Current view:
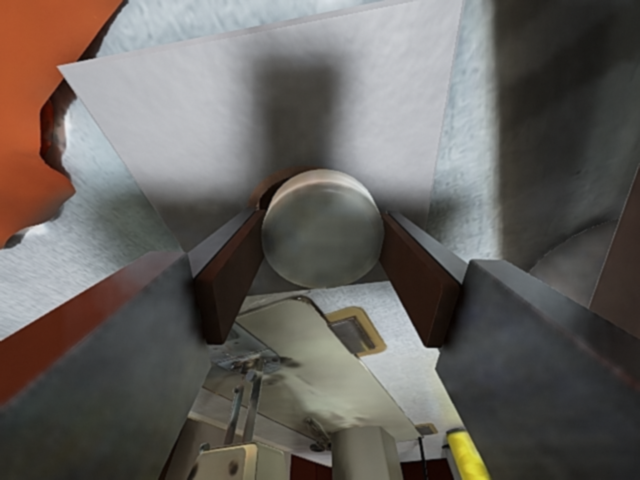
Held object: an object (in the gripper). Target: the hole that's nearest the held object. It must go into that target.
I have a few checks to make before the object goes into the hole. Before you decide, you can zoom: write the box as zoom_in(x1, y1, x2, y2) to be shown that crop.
zoom_in(170, 70, 450, 350)
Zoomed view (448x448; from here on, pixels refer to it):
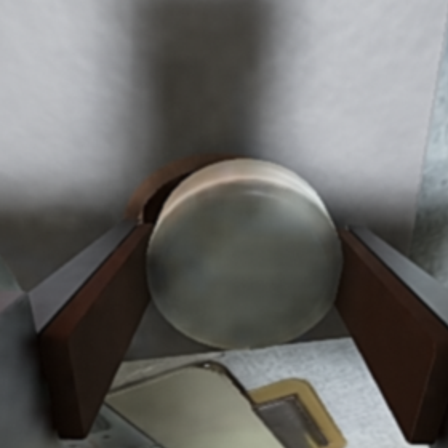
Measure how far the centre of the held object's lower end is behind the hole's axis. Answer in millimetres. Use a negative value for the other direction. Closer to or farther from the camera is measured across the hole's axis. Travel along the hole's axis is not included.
-4.2
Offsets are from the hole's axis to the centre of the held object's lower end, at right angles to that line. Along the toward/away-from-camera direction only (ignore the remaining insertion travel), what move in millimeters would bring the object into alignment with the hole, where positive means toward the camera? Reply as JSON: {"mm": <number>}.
{"mm": -4.2}
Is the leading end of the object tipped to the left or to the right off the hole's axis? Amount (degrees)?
0°
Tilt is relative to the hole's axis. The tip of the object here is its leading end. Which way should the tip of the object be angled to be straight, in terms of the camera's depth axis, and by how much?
Toward the camera, 5°
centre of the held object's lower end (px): (243, 243)
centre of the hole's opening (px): (219, 247)
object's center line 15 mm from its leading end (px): (244, 278)
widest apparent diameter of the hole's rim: 168 px
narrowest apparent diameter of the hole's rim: 138 px
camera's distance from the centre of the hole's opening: 9.6 cm
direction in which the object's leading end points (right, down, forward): [-0.02, -0.55, 0.83]
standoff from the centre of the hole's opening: 4.2 mm
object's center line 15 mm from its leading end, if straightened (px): (245, 283)
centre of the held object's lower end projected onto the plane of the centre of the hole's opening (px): (242, 233)
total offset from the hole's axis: 7.2 mm
